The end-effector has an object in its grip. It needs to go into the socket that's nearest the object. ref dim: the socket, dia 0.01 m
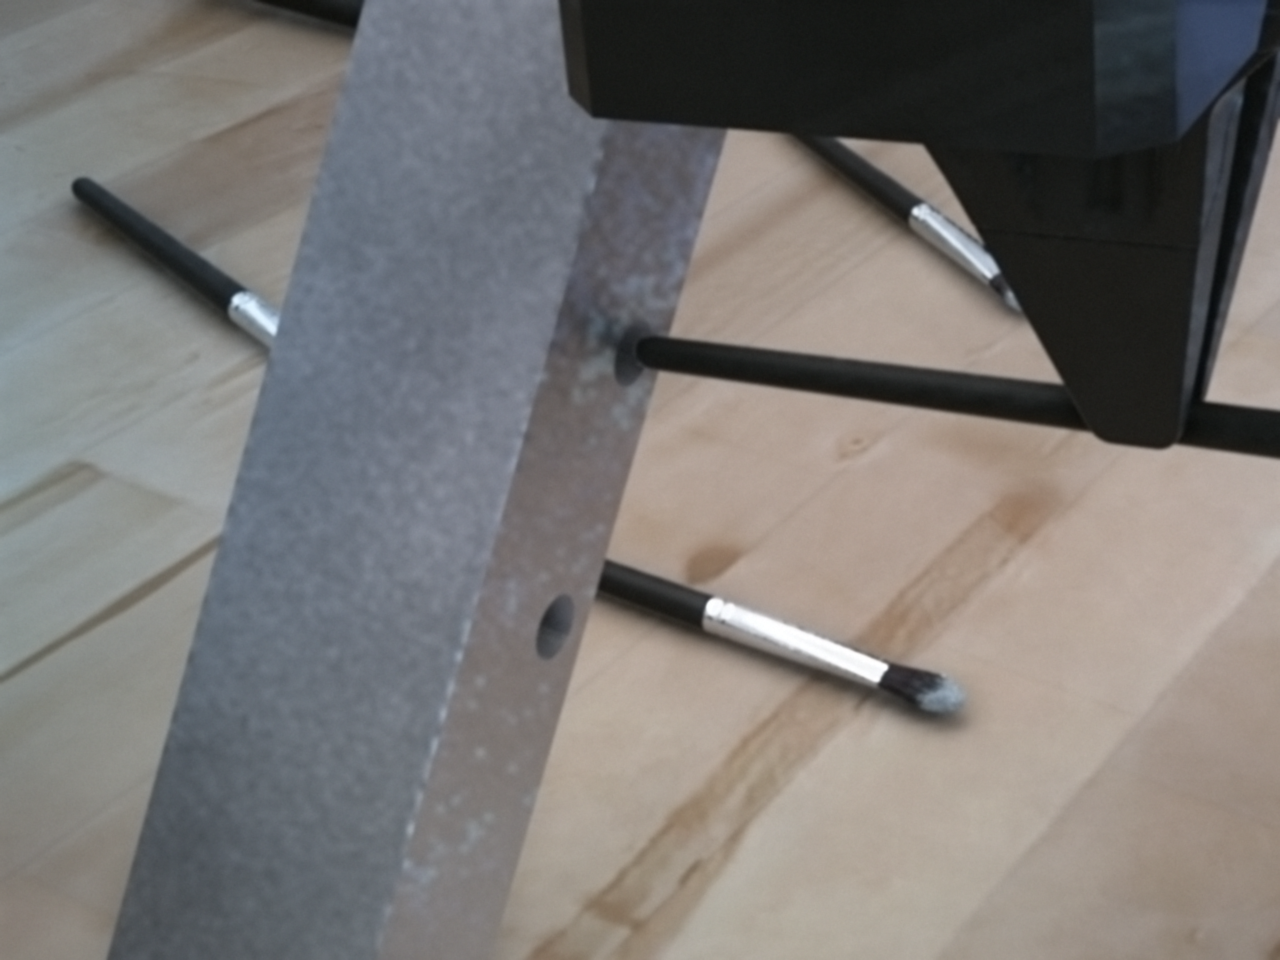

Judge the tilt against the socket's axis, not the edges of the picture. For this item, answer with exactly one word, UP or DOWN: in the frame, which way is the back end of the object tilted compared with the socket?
UP
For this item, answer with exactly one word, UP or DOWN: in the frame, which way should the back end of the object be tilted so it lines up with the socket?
DOWN
